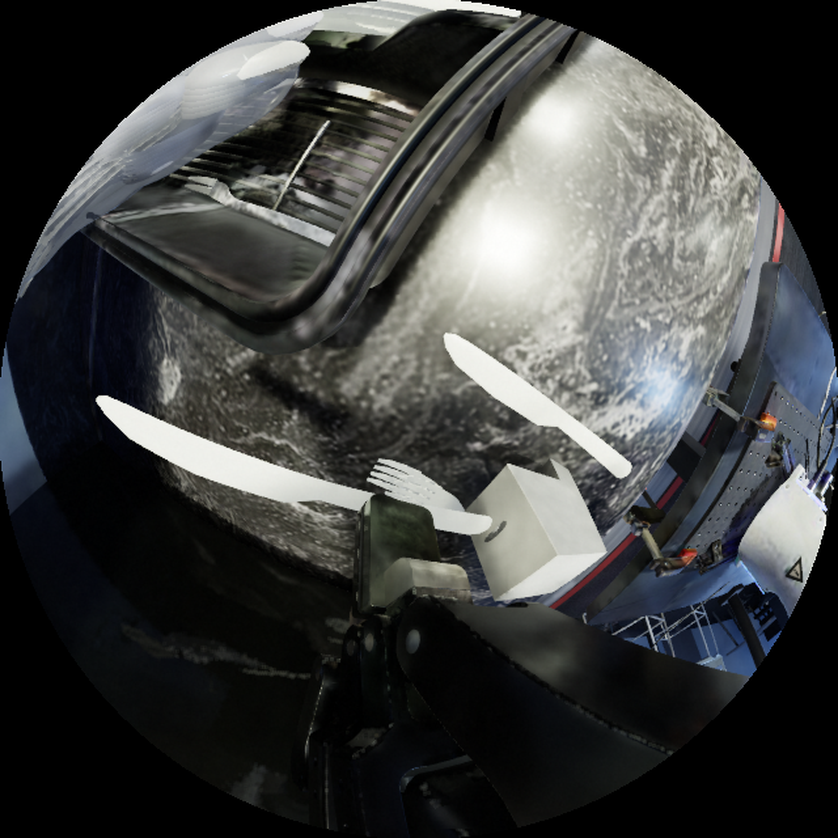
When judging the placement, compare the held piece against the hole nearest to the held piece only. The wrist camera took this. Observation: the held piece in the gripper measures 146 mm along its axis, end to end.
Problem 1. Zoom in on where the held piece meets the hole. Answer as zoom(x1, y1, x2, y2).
zoom(400, 440, 540, 580)
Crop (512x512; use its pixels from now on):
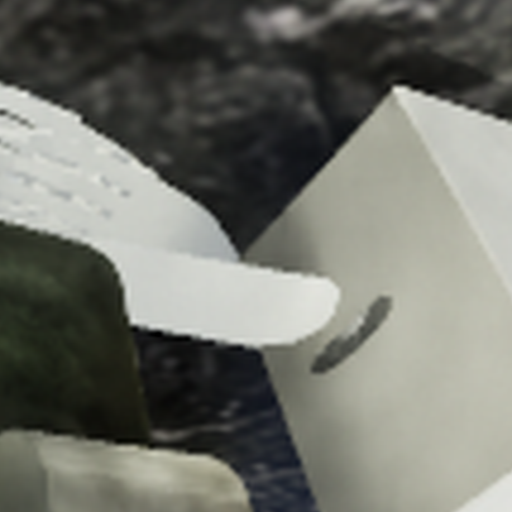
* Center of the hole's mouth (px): [351, 338]
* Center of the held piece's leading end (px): [323, 318]
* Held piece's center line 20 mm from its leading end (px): [184, 298]
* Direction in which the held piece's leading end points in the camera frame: [0.84, 0.32, 0.43]
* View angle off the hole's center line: 45°
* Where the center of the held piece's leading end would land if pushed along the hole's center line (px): [340, 321]
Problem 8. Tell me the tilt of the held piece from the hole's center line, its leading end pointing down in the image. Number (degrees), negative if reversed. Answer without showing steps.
0
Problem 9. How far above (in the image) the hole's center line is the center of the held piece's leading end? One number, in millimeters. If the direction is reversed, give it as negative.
2
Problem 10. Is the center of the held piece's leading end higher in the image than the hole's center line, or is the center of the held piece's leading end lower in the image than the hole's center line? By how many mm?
Higher, 2 mm
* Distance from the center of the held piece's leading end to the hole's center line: 3 mm
